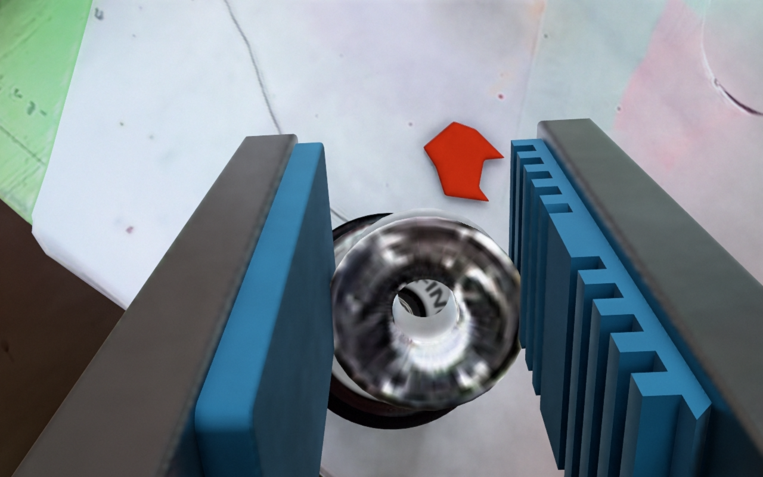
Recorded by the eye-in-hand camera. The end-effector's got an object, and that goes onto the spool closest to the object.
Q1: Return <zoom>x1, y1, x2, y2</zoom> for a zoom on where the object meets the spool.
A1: <zoom>230, 107, 600, 477</zoom>
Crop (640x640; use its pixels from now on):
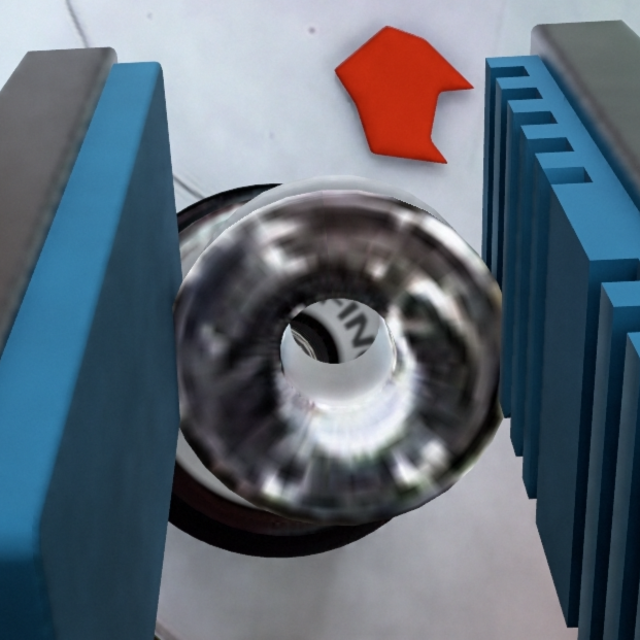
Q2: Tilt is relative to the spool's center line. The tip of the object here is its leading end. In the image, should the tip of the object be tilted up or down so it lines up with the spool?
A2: down
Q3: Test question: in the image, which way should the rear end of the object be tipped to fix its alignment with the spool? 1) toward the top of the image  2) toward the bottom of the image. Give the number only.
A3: 1
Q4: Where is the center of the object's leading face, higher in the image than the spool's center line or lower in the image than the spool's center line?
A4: higher
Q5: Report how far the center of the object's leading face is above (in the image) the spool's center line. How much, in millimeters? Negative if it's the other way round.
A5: 1.7
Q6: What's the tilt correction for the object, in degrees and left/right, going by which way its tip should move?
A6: 6° left
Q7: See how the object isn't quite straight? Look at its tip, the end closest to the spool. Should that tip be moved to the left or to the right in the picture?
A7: Left
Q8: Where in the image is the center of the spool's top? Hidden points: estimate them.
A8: (286, 362)
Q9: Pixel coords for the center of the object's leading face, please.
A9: (334, 320)
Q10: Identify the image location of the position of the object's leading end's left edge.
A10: (184, 315)
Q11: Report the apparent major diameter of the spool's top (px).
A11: 342
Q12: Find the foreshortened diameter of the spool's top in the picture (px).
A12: 335
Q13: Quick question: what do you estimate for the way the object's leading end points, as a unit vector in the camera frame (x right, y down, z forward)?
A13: [0.03, -0.20, 0.98]
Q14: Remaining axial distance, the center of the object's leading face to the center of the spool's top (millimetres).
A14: Hard to tell when looking along the axis: about 23 to 36 mm. A look from the side would help.
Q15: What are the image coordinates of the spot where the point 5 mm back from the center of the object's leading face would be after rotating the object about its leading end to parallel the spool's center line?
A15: (344, 315)
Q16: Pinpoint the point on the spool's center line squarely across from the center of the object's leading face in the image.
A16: (324, 345)
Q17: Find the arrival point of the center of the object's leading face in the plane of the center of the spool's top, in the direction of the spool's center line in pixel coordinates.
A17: (294, 343)
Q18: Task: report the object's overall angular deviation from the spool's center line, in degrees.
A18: 21
